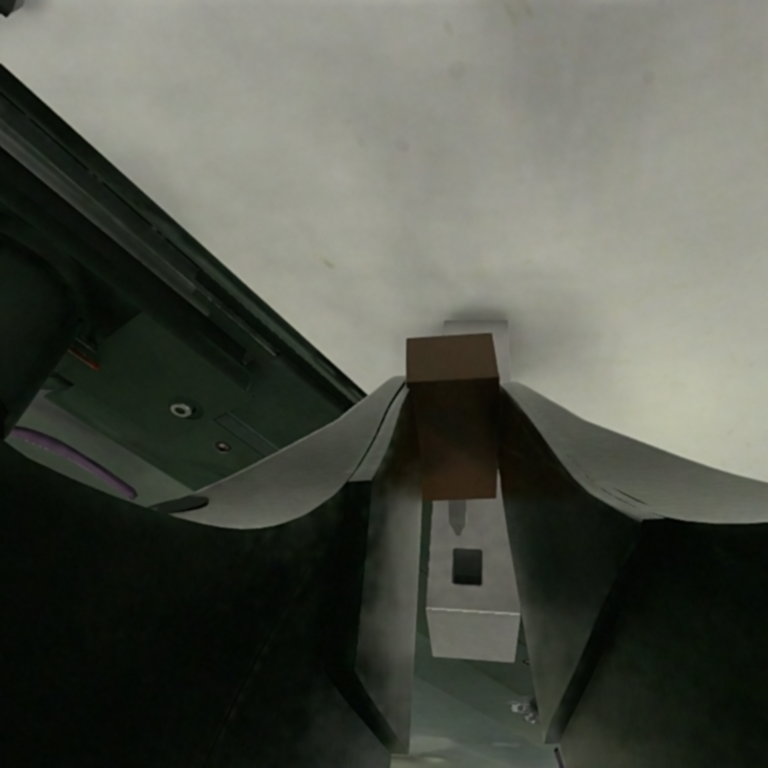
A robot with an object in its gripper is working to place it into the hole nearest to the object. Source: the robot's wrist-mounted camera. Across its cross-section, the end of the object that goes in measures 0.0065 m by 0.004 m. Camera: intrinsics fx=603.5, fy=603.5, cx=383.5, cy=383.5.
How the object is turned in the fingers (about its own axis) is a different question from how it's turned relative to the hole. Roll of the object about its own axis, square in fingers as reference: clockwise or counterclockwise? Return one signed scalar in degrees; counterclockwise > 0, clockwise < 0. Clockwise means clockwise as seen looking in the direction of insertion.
0.7
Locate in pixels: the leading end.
(458, 529)
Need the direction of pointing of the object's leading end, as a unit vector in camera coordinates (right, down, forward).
[0.11, 0.75, 0.66]
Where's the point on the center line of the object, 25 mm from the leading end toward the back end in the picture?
(455, 461)
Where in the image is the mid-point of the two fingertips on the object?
(451, 375)
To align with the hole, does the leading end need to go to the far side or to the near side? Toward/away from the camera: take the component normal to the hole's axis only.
Far side
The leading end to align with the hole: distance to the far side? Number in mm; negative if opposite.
6
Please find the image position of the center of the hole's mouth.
(467, 566)
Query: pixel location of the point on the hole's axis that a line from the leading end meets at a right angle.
(465, 508)
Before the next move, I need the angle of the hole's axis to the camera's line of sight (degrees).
26.1
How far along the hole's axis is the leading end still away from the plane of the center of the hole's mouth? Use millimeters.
31 mm
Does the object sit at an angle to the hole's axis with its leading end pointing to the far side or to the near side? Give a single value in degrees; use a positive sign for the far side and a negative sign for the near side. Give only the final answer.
-5.4
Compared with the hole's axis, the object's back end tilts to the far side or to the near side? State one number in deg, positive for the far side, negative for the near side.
5.4
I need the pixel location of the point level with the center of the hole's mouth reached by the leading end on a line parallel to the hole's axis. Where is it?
(460, 585)
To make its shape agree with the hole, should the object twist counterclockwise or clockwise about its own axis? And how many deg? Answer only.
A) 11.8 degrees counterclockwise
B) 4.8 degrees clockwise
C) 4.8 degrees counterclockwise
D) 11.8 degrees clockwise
B
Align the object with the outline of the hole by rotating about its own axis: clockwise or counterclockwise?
Clockwise
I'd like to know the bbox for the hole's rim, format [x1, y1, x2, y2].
[451, 547, 482, 585]
